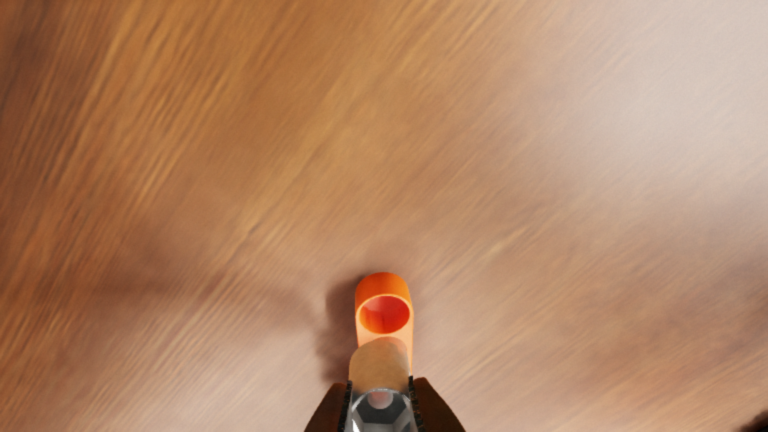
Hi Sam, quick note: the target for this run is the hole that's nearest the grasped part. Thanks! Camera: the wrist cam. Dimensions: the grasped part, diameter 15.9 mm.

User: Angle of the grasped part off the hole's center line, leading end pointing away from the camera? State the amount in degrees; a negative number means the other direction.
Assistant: 18
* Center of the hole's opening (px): [384, 315]
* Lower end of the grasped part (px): [378, 365]
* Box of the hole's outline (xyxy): [359, 296, 409, 333]
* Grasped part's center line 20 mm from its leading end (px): [382, 416]
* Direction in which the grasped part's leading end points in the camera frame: [-0.06, -0.20, 0.98]
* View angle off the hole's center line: 44 degrees
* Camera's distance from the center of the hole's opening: 12.9 cm
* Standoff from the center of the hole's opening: 19.3 mm
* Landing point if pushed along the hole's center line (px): [374, 315]
